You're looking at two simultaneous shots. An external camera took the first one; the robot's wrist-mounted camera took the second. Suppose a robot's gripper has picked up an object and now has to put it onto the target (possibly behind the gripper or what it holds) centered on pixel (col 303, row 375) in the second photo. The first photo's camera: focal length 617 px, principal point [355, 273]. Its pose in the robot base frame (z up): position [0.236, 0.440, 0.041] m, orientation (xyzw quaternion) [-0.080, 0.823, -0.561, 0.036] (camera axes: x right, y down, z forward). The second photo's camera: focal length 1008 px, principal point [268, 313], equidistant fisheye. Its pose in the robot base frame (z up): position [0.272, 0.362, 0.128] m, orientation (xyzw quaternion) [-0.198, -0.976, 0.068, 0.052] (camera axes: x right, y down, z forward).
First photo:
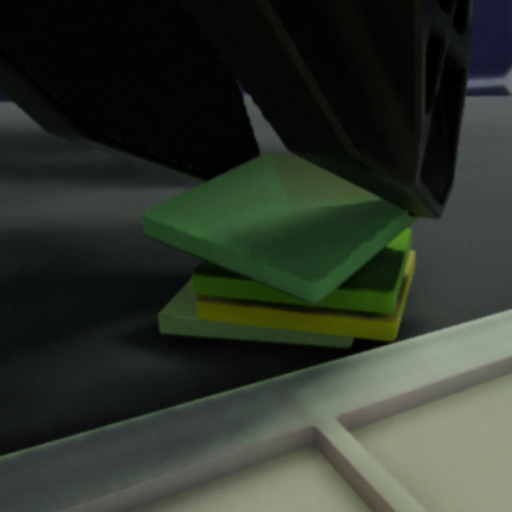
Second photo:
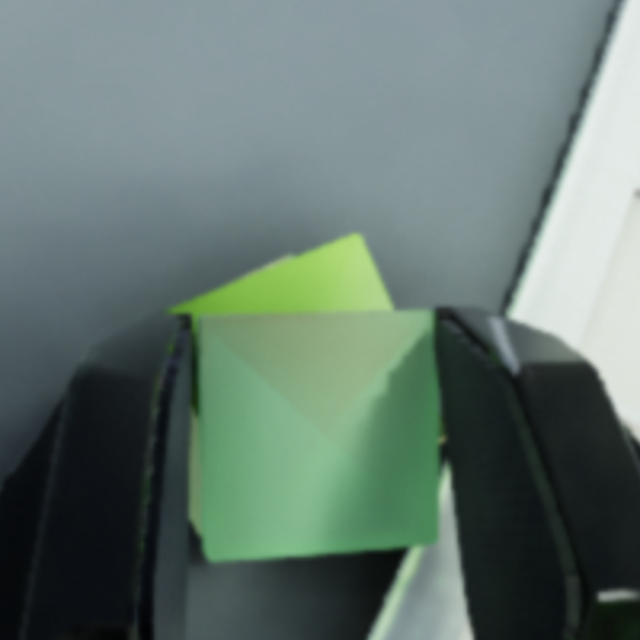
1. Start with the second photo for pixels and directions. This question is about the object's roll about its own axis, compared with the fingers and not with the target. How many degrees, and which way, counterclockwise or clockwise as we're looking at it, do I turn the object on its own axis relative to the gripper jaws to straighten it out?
2 degrees clockwise
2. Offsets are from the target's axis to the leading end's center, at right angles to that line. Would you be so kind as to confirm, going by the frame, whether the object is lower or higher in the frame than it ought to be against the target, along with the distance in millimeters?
Lower, 6.8 mm
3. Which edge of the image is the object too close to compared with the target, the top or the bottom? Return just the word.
bottom
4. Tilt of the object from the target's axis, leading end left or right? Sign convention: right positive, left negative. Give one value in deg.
-7
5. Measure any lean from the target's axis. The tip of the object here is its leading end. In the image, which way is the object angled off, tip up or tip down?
Tip up
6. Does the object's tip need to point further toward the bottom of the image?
Yes
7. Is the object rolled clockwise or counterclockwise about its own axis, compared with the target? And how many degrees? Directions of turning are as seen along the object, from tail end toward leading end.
21° clockwise
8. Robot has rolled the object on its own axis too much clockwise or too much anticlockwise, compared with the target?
clockwise
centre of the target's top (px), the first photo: [313, 247]
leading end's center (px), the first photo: [289, 225]
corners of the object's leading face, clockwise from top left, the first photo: [141, 236], [271, 168], [423, 215], [316, 307]
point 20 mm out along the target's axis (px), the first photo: [314, 106]
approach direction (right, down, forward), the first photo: [-0.03, 0.93, 0.37]
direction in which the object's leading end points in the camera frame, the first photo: [-0.05, 0.84, 0.54]
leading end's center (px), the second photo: [317, 431]
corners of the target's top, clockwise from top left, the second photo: [152, 313], [360, 229], [451, 434], [242, 526]
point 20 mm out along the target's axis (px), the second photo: [325, 355]
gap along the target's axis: 0.52 cm
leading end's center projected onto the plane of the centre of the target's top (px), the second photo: [312, 433]
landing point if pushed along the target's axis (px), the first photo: [290, 261]
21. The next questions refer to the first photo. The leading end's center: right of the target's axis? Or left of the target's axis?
left
